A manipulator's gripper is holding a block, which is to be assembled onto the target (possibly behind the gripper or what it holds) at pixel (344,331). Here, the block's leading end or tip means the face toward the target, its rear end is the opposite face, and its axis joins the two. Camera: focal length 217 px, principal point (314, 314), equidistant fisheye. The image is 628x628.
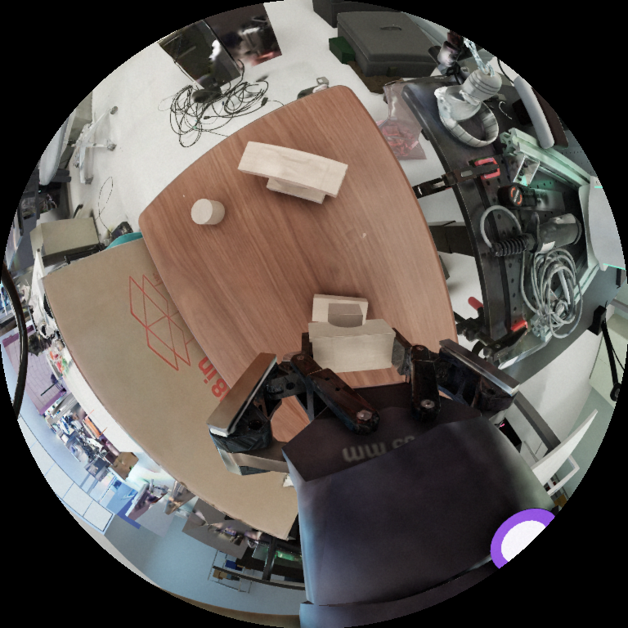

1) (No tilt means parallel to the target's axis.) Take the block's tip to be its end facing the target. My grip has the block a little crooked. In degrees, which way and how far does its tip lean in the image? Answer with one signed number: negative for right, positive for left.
7.3°

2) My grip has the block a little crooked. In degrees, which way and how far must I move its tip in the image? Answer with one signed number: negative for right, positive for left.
-7.3°

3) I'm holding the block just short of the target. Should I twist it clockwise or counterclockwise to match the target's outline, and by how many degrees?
Clockwise, 1.7 degrees.

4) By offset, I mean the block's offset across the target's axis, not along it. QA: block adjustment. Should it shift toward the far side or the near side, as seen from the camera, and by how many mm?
Near side, 3 mm

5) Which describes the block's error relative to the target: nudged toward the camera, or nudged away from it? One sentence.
It's nudged away from the camera.

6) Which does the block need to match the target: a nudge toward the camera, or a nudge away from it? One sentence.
It needs a nudge toward the camera.
